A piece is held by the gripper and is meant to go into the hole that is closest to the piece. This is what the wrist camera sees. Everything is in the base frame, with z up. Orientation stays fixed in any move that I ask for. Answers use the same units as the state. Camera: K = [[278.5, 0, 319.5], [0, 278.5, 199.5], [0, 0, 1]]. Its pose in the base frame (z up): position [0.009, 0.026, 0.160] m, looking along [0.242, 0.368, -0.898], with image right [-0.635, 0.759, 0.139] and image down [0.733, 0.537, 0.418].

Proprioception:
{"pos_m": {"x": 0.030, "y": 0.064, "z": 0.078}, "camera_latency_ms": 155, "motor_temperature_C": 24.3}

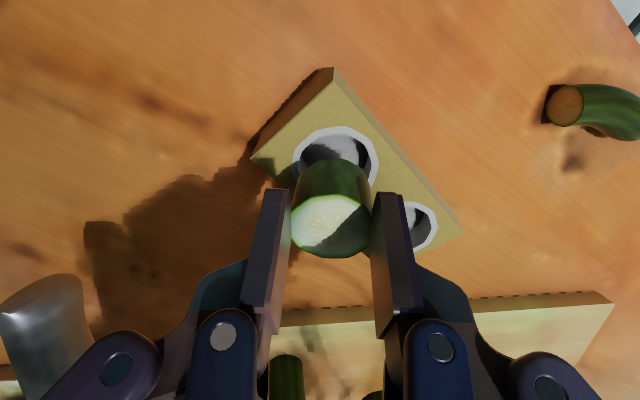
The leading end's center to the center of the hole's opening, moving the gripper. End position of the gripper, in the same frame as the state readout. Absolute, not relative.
{"x": 0.024, "y": 0.063, "z": 0.065}

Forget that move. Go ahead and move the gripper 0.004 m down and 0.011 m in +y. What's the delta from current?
{"x": 0.000, "y": 0.011, "z": -0.004}
